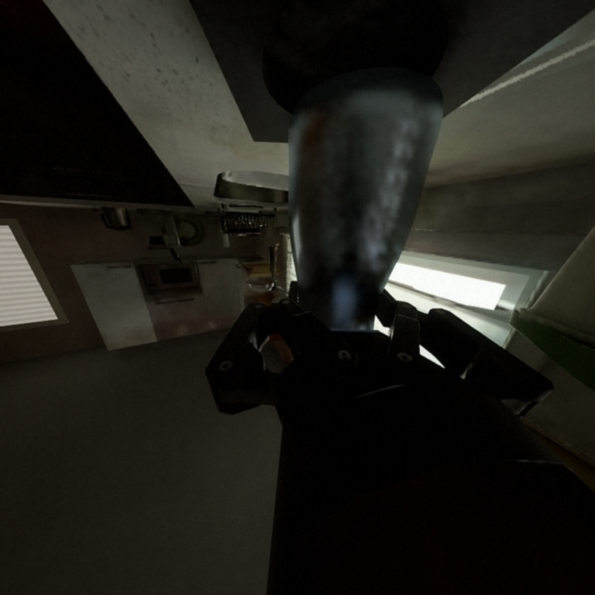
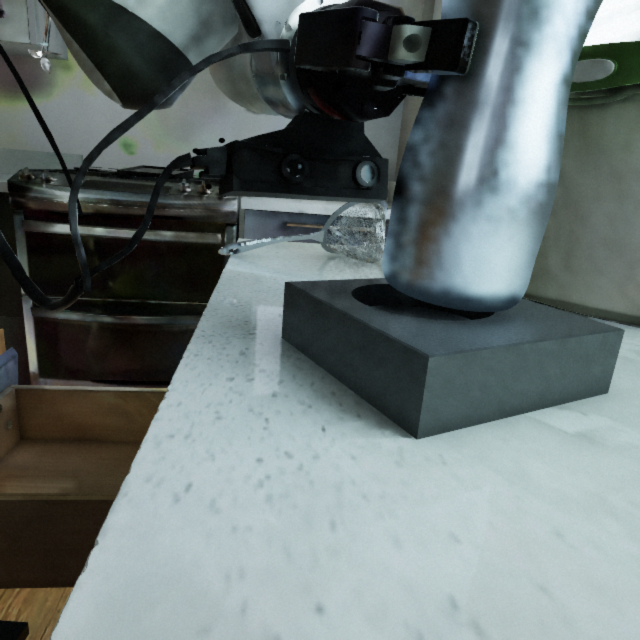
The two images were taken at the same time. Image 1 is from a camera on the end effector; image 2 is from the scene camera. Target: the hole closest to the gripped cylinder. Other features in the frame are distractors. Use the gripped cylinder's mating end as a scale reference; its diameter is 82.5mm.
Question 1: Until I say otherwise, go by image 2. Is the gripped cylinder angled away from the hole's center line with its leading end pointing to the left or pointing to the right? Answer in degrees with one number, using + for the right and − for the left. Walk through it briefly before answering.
Leading end at (448, 290)
50 mm back along its center line: (469, 204)
If it were straight, that would be at (461, 202)
The difference has a component of 7.2 px to the right
At about 1.87 px/mm, that's 7.2 / 1.87 = 3.9 mm
Its back end leans asin(3.9 / 50) = 4° that way, so its leading end points to the left
So: -4

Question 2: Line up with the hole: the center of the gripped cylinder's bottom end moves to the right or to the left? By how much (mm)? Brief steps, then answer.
Leading end at (448, 290), hole at (421, 299)
Gap along the axis ≈ 7.2 mm
Pushed straight in, it lands at (446, 301)
Its miss has a component of 24.7 px to the right
Scale that way ≈ 1.73 px/mm
Offset = 24.7 / 1.73 = 14.3 mm
So: left, 14.3 mm

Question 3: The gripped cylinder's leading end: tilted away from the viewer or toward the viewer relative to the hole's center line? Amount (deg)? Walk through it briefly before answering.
If it were straight, the gripped cylinder would be seen about 79° from end-on
It's seen about 75° from end-on
Its back end leans 79 - 75 = 4° toward the viewer, so its leading end points away from the viewer
So: away, 4°
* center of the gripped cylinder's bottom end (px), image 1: (361, 109)
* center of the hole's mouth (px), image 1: (344, 80)
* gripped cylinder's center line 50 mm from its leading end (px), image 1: (348, 208)
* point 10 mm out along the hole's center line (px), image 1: (342, 106)
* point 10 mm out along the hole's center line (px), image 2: (424, 283)
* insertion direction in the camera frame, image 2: [-0.08, 0.96, 0.28]
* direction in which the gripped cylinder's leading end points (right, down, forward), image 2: [-0.14, 0.92, 0.36]
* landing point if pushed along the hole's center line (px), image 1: (363, 92)

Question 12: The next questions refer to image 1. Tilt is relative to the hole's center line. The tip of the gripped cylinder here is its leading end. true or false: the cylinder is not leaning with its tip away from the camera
true

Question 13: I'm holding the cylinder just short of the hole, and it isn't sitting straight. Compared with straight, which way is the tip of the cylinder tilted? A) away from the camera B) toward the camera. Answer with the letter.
B
